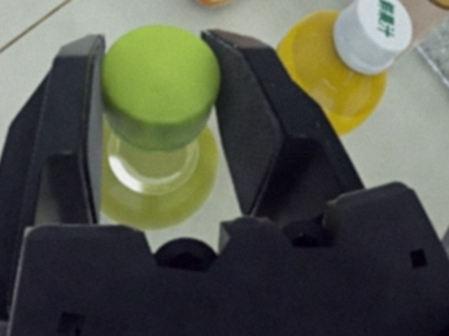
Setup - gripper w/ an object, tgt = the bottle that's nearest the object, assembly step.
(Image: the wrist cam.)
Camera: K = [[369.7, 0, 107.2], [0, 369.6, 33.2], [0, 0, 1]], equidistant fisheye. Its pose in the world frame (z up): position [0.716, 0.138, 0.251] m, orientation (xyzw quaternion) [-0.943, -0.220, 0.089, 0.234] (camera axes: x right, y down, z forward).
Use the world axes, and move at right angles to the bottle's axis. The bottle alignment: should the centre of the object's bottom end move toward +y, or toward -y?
-y

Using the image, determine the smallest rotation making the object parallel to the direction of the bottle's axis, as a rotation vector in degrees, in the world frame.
[10, 5, 0]

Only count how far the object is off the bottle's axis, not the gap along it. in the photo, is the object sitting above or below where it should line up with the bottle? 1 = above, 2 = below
1

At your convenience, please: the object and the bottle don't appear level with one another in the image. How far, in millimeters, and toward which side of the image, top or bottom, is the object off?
Toward the top, 6.9 mm

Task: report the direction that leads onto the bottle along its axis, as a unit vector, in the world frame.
[0.00, 0.00, -1.00]

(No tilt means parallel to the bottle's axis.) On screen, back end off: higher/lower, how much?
Higher, 11°

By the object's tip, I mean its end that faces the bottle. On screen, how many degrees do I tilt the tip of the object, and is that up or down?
11°, up

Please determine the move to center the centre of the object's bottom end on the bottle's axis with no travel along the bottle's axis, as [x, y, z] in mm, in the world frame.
[3.5, -6.0, 0.0]

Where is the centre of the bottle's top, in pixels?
[156, 139]

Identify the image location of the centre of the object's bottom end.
[157, 105]

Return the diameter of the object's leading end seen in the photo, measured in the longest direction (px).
106 px

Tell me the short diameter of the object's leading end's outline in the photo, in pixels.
92 px

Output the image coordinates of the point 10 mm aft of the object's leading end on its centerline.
[159, 86]

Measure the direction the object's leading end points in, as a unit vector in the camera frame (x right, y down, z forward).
[0.06, 0.63, 0.77]

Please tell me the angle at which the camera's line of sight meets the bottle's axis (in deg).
13 degrees

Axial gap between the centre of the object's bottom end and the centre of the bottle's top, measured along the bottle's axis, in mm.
Can't tell exactly when looking along the axis: roughly 10 to 22 mm. A side view would settle it.

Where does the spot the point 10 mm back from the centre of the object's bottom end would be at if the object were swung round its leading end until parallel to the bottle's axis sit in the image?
[159, 93]

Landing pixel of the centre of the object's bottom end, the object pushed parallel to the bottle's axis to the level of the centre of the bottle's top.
[154, 117]

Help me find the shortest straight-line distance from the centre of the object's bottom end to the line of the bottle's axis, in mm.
6.9 mm
